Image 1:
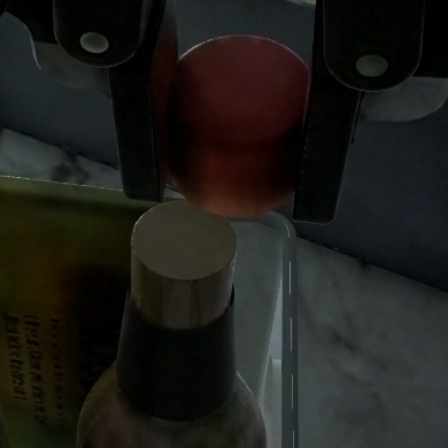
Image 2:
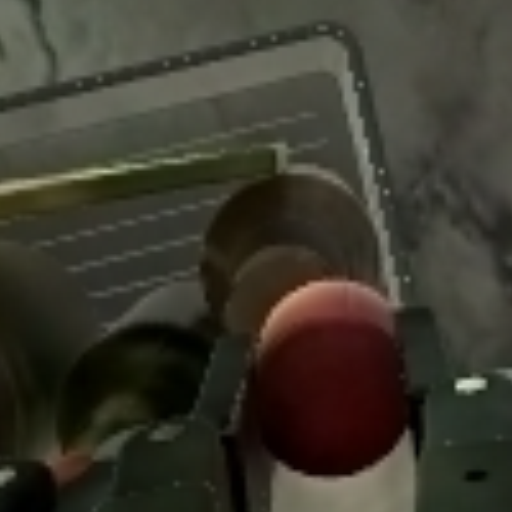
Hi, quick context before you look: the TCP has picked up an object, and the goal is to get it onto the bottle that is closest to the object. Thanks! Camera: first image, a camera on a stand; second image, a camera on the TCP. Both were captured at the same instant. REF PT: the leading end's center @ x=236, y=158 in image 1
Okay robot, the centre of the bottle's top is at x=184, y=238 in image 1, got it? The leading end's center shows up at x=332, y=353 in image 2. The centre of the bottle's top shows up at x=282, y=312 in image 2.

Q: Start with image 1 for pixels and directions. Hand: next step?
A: Tilt the object's rear end 9° away from the camera, pivoting on its leading end. Move the object 8.6 mm left and 4.2 mm away from the camera. Then slide it straight on.
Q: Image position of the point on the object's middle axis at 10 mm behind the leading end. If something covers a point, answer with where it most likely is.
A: x=239, y=124
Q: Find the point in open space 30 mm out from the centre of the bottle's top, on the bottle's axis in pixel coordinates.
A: x=189, y=132
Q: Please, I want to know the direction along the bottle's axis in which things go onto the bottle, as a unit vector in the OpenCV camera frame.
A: [0.06, 0.68, 0.73]
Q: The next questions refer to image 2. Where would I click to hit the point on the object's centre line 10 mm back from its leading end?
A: x=334, y=376
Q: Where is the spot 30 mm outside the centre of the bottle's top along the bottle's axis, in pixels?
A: x=275, y=342
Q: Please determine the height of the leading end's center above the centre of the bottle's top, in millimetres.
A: 28.2
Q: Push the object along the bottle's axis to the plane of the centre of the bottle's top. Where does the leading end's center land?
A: x=331, y=323
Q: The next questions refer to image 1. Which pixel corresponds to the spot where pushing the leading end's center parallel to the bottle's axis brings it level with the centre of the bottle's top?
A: x=226, y=258
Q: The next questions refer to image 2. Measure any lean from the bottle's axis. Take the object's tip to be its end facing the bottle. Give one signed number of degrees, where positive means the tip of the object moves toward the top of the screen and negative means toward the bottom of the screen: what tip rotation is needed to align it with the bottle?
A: -9
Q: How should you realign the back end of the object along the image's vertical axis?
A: Tilt it up
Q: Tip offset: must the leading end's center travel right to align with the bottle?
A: No
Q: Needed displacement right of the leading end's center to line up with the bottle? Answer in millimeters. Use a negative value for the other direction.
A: -9.3
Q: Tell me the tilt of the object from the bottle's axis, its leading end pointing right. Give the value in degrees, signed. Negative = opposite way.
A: -1
